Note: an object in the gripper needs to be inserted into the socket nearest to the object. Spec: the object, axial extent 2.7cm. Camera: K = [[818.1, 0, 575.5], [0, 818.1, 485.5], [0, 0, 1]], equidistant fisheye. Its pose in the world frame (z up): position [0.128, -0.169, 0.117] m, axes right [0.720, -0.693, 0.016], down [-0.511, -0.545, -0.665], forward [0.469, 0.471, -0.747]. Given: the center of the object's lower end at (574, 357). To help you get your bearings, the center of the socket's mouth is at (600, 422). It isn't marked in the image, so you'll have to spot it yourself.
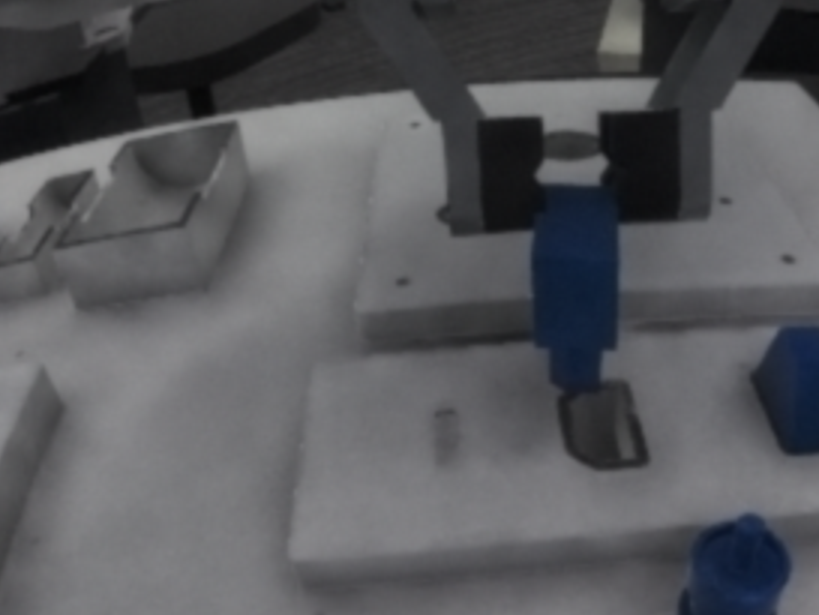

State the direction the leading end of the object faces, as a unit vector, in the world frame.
[0.01, 0.04, -1.00]
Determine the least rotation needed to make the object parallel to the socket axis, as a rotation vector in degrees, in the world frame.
[-2, 1, 0]
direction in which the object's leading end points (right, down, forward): [-0.03, 0.64, 0.77]
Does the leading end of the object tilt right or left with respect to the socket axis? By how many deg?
1.1° left
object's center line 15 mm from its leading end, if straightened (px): (576, 283)
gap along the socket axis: 15.0 mm
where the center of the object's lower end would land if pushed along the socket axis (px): (573, 421)
